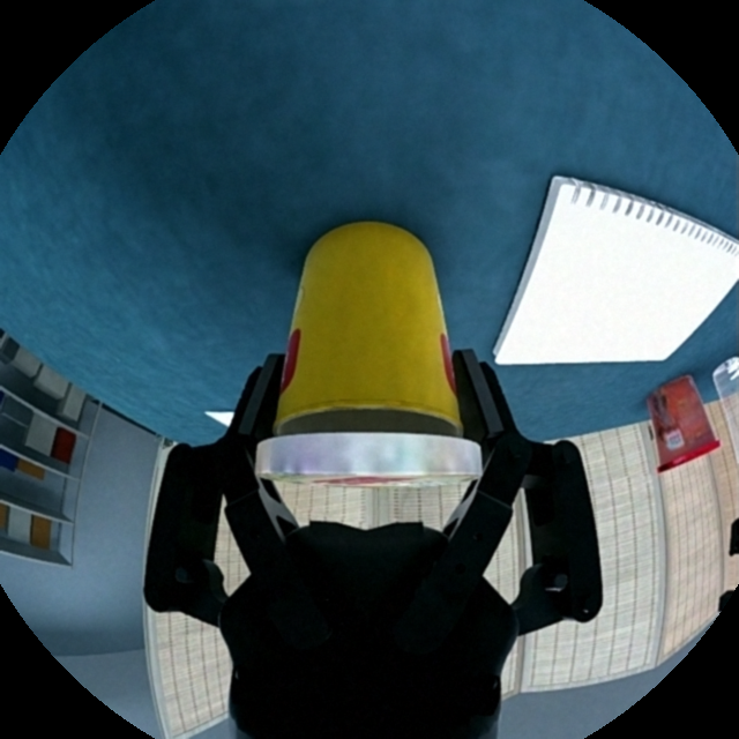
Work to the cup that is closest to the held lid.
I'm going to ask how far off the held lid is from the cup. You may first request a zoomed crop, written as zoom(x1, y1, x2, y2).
zoom(130, 220, 510, 600)
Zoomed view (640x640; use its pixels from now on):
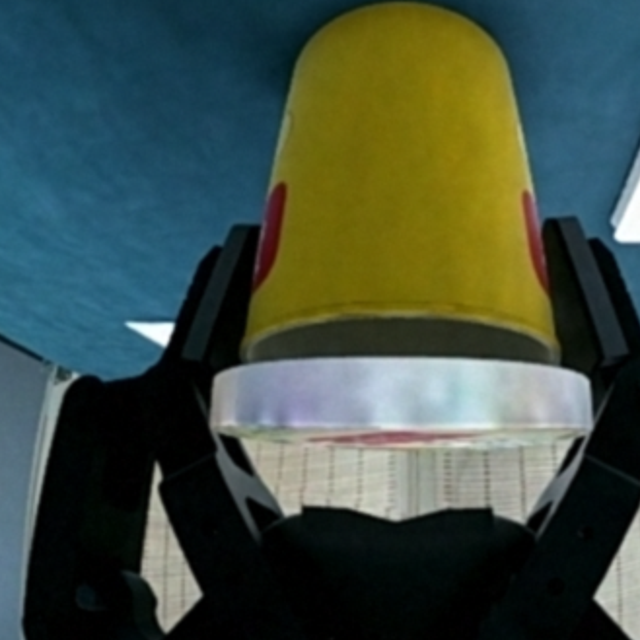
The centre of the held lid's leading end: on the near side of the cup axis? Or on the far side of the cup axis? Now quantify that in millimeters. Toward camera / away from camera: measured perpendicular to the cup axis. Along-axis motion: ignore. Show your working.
Leading end at (401, 397), cup at (400, 374)
Gap along the axis ≈ 6.7 mm
Pushed straight on, it lands at (401, 364)
Its miss has a component of 9.9 px to the near side
Scale that way ≈ 1.35 px/mm
Offset = 9.9 / 1.35 = 7.3 mm
Final answer: 7.3 mm to the near side
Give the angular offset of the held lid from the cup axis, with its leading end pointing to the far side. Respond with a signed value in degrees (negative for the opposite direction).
-5
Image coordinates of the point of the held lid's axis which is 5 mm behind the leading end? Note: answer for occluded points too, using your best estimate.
(401, 423)
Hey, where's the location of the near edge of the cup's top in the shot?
(399, 313)
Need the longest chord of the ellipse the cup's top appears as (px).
322
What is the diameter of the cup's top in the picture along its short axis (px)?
91
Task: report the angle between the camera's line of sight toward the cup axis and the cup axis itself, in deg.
74
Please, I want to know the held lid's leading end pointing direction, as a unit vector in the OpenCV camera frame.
[0.01, -0.90, 0.43]
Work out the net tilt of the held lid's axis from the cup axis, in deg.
5
